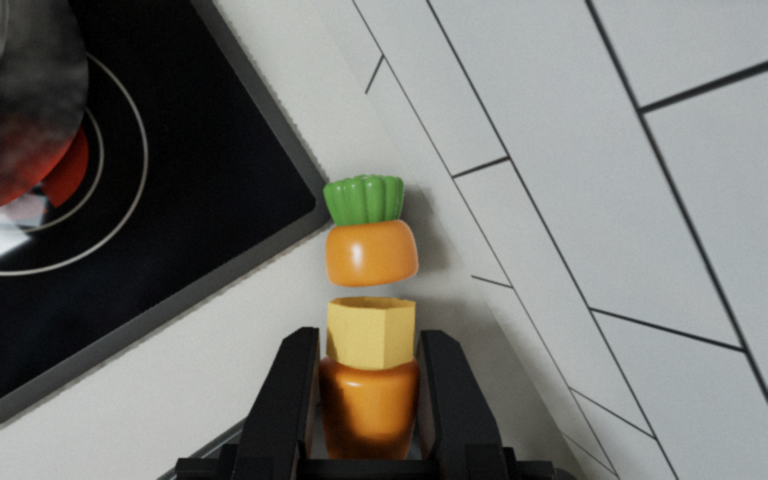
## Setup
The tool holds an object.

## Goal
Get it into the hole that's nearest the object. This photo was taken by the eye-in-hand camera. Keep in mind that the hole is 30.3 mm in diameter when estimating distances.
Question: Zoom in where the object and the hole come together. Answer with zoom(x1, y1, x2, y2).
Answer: zoom(220, 210, 480, 470)
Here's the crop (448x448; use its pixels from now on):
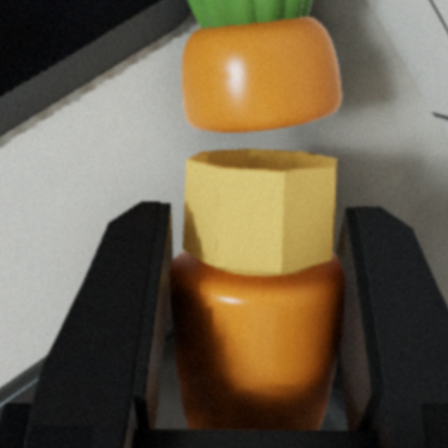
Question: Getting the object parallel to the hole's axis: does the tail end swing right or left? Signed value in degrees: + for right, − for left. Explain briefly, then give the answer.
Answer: Leading end at [264, 158]
50 mm back along its center line: [254, 408]
If it were straight, that would be at [290, 392]
The difference has a component of 37.1 px left
At about 4.89 px/mm, that's 37.1 / 4.89 = 7.6 mm
Its tail end leans asin(7.6 / 50) = 9° that way, so its leading end points right
Answer: 9
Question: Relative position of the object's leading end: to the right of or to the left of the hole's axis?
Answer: Left
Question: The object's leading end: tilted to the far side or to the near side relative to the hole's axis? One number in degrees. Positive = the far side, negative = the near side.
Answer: 5
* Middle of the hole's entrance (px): [264, 117]
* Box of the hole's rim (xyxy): [199, 104, 330, 132]
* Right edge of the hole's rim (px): [330, 109]
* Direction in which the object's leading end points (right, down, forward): [0.04, -1.00, 0.03]
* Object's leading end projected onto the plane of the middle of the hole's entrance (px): [261, 133]
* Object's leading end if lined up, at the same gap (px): [267, 138]
